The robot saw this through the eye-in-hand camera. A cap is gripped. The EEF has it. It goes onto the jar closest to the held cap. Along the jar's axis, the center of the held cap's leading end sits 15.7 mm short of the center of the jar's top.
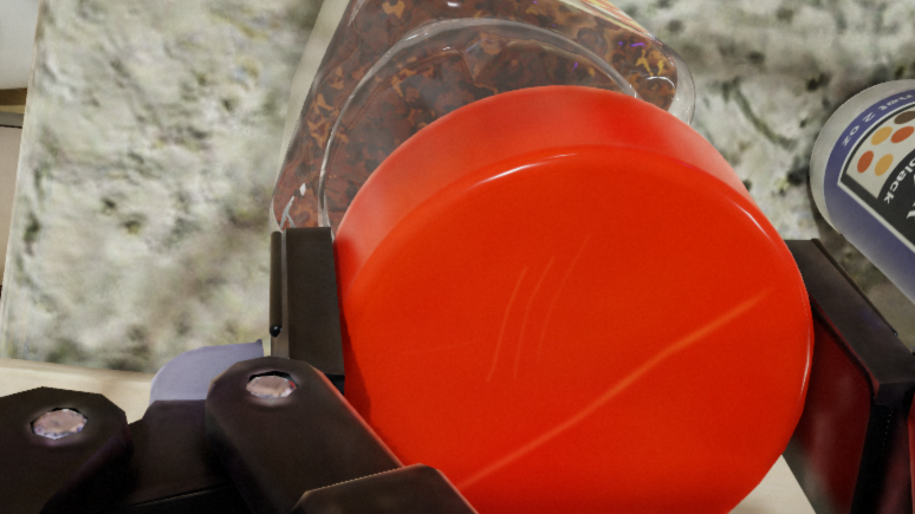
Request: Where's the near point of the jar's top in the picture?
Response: (445, 62)

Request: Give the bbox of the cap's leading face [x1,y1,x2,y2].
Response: [323, 83, 760, 481]

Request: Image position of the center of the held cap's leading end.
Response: (542, 296)

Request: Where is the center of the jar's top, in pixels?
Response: (503, 234)

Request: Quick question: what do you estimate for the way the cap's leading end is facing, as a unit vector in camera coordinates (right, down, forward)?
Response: [-0.05, -0.42, 0.91]

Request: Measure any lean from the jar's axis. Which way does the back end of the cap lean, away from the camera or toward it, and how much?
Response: Away from the camera, 5 degrees.

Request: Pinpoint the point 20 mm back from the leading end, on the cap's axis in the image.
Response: (570, 374)

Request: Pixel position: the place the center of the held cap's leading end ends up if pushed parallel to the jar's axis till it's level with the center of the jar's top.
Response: (528, 254)

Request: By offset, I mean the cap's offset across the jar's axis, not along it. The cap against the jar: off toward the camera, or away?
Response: away

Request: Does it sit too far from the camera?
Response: Yes.

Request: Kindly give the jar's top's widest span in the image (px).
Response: 368 px

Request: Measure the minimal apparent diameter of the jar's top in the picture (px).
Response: 343 px

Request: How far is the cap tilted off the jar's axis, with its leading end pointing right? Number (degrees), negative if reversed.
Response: 0
